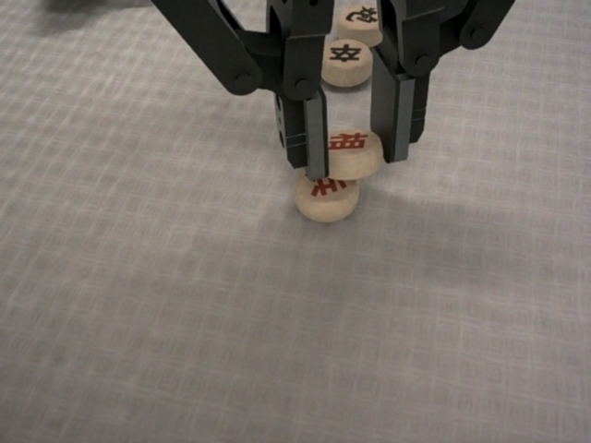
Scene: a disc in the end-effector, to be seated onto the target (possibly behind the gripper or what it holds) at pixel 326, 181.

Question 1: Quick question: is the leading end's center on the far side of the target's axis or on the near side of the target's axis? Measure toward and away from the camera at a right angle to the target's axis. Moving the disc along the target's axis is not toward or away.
Far side

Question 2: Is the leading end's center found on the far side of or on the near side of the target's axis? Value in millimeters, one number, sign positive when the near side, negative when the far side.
-2.4

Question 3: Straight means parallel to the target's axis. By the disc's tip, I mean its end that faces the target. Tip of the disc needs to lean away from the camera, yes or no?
Yes

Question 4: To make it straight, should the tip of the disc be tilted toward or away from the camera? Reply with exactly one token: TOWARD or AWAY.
AWAY

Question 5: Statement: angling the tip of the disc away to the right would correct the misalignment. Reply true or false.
false

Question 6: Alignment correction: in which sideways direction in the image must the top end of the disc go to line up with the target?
Right

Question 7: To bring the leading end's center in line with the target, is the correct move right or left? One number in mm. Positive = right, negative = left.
-9.3

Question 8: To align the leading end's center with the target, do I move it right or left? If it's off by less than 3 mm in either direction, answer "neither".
Left
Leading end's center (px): [350, 167]
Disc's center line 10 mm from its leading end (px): [348, 142]
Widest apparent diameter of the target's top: 62 px
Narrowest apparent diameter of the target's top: 43 px
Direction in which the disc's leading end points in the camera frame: [0.13, 0.86, 0.49]
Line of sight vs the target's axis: 46°
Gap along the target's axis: 4.6 mm
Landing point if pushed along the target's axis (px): [350, 176]
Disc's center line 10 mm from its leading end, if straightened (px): [350, 147]
